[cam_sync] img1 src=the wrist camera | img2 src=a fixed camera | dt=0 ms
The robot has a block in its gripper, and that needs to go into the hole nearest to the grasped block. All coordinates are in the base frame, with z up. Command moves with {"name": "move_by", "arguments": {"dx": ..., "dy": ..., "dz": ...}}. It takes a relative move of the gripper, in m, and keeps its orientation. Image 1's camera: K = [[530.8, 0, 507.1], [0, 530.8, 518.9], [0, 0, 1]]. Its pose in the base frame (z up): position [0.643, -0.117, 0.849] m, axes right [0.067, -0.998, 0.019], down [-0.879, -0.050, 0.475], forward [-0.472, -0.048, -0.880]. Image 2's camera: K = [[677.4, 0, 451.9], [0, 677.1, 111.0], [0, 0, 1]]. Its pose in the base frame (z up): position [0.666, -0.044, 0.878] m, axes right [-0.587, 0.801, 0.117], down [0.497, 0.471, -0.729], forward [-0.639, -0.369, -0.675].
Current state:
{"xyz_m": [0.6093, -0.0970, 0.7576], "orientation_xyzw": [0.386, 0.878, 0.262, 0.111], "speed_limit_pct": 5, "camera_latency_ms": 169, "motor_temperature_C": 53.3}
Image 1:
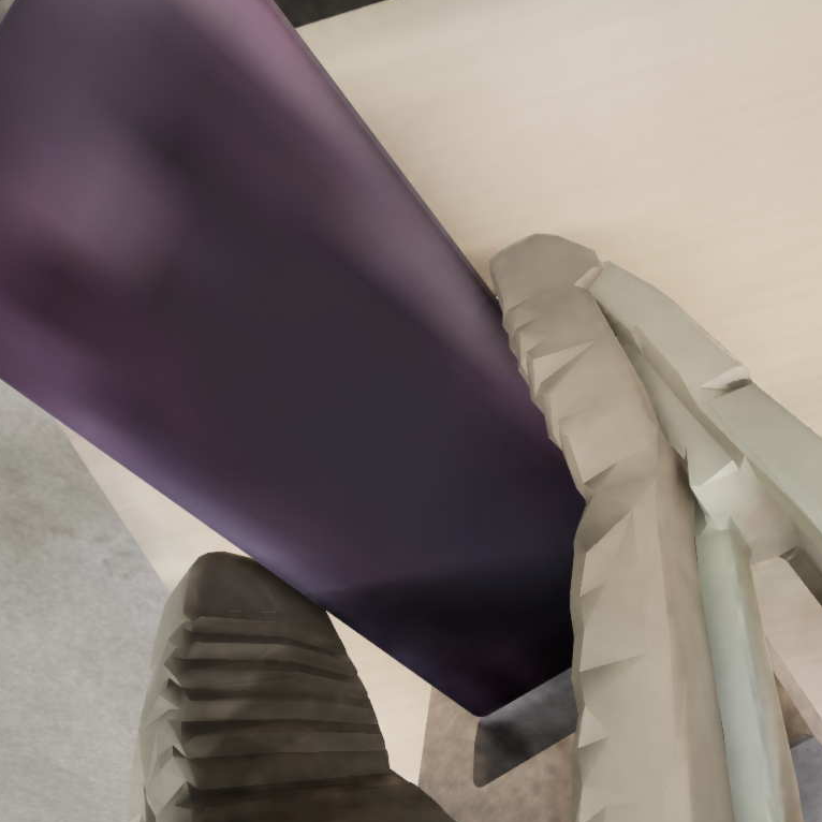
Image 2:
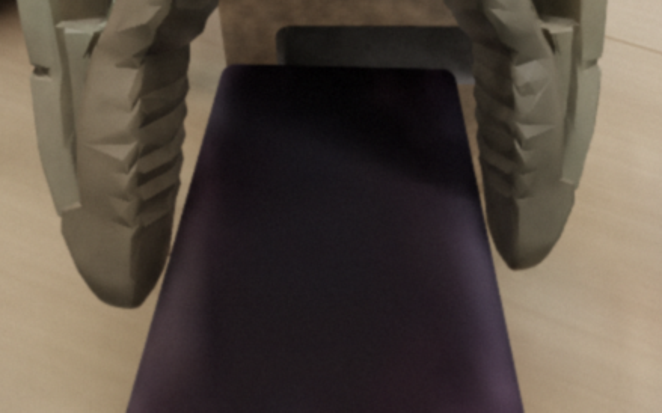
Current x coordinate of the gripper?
0.6093 m
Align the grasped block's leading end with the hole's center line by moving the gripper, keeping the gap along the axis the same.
{"name": "move_by", "arguments": {"dx": -0.0099, "dy": 0.0099, "dz": 0.0029}}
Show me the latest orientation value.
[0.386, 0.878, 0.262, 0.111]
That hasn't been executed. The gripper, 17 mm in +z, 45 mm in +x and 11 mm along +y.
{"name": "move_by", "arguments": {"dx": 0.0450, "dy": 0.0110, "dz": 0.0170}}
